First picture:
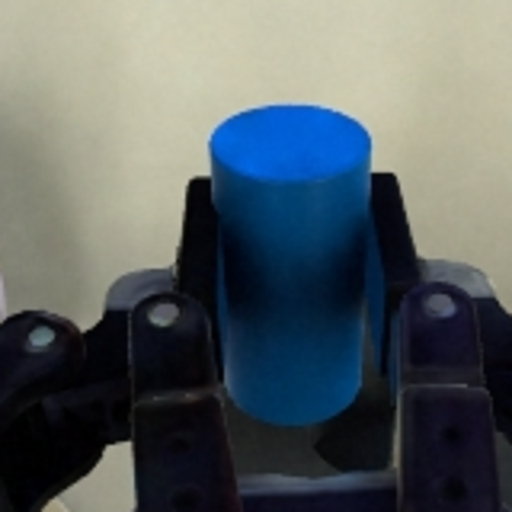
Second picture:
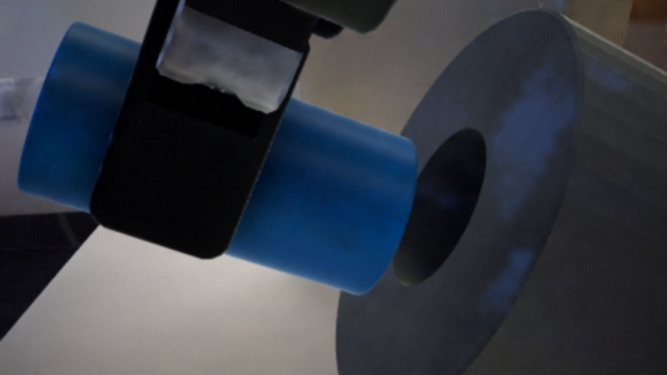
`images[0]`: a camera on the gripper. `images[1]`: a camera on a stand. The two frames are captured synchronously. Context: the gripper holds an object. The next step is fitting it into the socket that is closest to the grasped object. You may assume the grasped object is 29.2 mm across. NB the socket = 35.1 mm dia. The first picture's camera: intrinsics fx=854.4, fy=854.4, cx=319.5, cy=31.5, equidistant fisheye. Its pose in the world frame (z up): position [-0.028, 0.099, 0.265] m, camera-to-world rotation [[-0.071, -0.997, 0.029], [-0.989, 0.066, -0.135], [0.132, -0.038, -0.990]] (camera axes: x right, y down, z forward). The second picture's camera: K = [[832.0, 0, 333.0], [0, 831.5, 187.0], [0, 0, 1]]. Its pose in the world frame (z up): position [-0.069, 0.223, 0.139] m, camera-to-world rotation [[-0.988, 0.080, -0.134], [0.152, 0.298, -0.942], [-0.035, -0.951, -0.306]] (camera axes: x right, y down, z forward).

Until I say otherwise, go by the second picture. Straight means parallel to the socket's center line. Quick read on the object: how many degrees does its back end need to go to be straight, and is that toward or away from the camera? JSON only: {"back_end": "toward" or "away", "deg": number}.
{"back_end": "toward", "deg": 2}

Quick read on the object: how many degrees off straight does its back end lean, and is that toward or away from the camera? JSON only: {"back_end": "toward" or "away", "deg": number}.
{"back_end": "away", "deg": 2}

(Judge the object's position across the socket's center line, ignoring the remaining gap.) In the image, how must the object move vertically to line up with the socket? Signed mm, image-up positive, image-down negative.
+6.1 mm

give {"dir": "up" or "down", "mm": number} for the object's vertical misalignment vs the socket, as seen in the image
{"dir": "down", "mm": 6.1}

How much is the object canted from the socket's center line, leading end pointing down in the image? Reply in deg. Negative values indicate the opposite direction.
-5

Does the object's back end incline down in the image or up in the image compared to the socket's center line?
Down

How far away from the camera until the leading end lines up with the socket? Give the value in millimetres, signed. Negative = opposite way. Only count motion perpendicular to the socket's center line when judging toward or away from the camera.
19.1

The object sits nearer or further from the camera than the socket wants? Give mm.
Nearer, 19.1 mm.
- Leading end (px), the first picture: [293, 378]
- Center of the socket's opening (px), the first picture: [381, 419]
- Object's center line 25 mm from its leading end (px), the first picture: [291, 290]
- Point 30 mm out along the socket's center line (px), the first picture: [388, 334]
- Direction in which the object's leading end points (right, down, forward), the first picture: [-0.01, 0.93, 0.36]
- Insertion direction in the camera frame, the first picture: [0.00, 0.89, 0.46]
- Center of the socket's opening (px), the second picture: [436, 205]
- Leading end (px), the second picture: [382, 216]
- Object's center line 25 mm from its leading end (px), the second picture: [250, 172]
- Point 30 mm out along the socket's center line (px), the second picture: [307, 146]
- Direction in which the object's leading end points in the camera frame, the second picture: [0.92, 0.31, 0.23]
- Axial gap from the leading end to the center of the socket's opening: 16.5 mm
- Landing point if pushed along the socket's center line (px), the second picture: [459, 250]
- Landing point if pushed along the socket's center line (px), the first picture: [294, 422]

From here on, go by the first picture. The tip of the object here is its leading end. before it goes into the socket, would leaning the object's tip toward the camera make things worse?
yes

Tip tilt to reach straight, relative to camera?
6° away from the camera.
